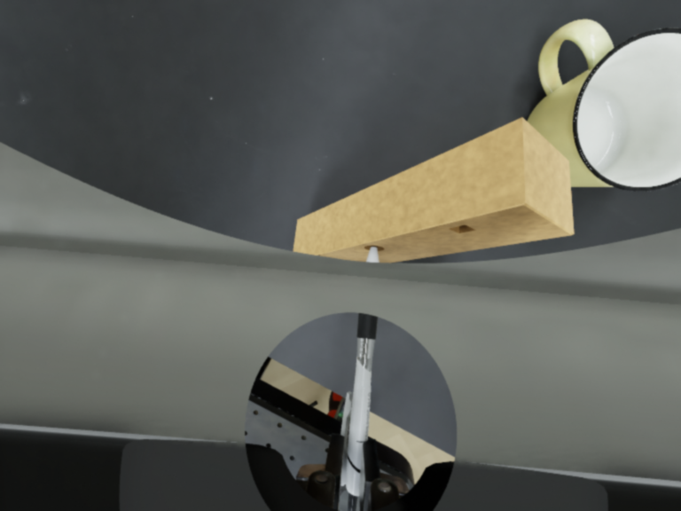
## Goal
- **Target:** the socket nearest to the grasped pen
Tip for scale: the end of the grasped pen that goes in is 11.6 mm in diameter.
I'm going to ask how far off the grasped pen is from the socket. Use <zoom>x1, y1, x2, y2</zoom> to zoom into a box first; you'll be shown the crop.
<zoom>330, 200, 430, 300</zoom>
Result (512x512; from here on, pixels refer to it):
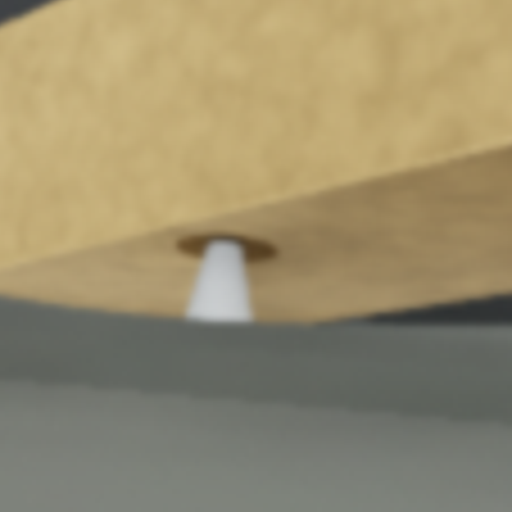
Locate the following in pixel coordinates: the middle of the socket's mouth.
(226, 248)
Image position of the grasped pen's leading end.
(225, 244)
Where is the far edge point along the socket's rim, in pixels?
(225, 261)
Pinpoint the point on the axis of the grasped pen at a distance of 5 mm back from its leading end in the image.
(221, 285)
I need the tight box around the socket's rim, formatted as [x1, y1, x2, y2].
[175, 234, 278, 262]
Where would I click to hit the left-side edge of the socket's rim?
(175, 245)
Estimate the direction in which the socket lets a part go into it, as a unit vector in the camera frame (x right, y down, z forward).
[0.10, -0.97, 0.23]
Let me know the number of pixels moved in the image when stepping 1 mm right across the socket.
8.4
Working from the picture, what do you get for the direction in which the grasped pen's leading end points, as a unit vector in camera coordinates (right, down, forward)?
[0.10, -0.97, 0.21]
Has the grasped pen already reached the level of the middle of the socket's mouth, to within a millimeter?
Yes
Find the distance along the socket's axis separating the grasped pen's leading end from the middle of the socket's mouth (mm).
0.3
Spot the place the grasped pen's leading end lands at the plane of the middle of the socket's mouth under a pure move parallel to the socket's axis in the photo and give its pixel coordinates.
(225, 241)
